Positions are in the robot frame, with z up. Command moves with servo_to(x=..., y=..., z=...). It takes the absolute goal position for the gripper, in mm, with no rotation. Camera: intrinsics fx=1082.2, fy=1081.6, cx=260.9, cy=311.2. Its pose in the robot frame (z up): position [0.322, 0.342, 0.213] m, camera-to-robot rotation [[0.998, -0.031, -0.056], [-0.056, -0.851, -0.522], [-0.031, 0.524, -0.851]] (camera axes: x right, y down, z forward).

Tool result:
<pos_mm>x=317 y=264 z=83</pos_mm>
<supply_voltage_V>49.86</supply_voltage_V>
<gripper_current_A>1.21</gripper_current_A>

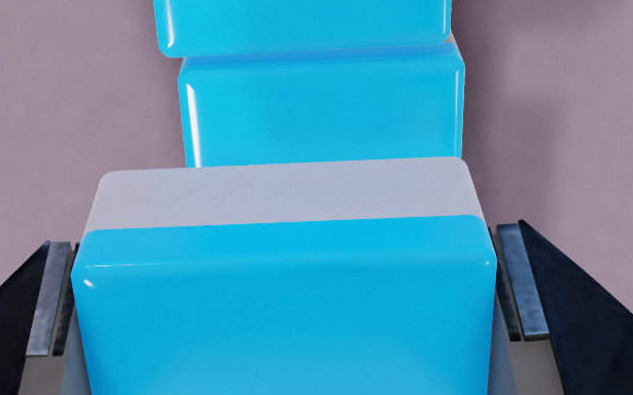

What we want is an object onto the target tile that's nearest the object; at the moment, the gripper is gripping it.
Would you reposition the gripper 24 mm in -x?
servo_to(x=293, y=264, z=83)

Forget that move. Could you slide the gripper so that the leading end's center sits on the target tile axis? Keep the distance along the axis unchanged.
servo_to(x=323, y=261, z=83)
